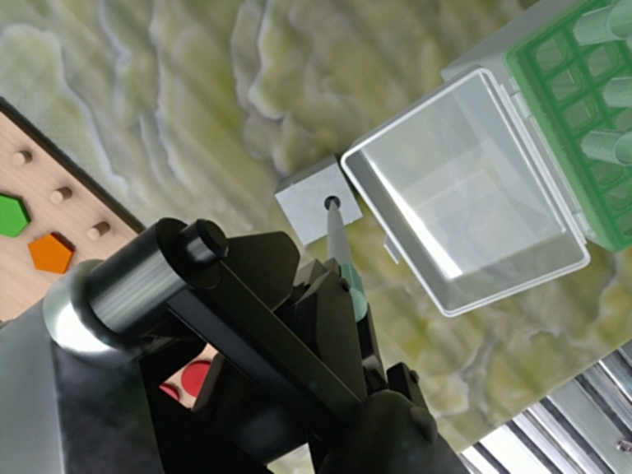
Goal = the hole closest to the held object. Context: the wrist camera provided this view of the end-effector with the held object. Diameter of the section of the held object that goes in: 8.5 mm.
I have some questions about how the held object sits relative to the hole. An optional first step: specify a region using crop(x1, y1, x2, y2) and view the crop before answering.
crop(270, 150, 370, 250)
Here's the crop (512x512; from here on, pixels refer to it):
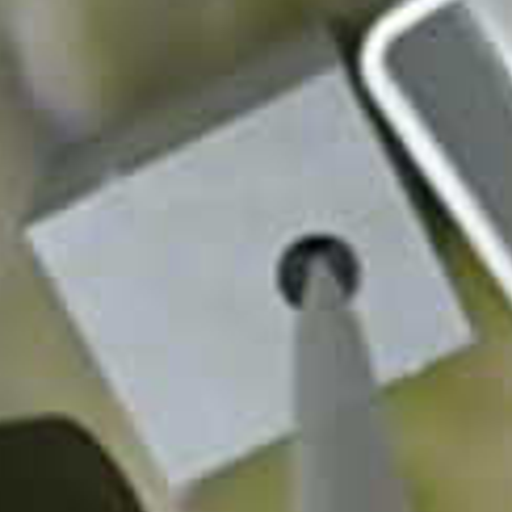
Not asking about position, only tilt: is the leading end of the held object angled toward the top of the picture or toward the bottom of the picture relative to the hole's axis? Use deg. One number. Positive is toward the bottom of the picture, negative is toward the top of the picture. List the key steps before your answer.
Leading end at (320, 265)
50 mm back along its center line: (332, 372)
If it were straight, that would be at (338, 367)
The difference has a component of 4.7 px toward the bottom of the picture
At about 8.62 px/mm, that's 4.7 / 8.62 = 0.5 mm
Its tail end leans asin(0.5 / 50) = 1° that way, so its leading end points toward the top of the picture
So: -1
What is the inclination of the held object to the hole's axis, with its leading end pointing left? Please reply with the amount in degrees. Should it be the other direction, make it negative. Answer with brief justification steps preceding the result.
Leading end at (320, 265)
50 mm back along its center line: (332, 372)
If it were straight, that would be at (338, 367)
The difference has a component of 5.1 px left
At about 8.96 px/mm, that's 5.1 / 8.96 = 0.6 mm
Its tail end leans asin(0.6 / 50) = 1° that way, so its leading end points right
So: -1
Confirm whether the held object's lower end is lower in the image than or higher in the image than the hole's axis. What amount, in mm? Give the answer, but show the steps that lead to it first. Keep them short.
Leading end at (320, 265), hole at (319, 275)
Gap along the axis ≈ 6.0 mm
Pushed straight in, it lands at (318, 255)
Its miss has a component of 19.7 px toward the top of the picture
Scale that way ≈ 7.16 px/mm
Offset = 19.7 / 7.16 = 2.8 mm
So: 2.8 mm higher
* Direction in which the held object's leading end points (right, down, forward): [0.01, -0.32, 0.95]
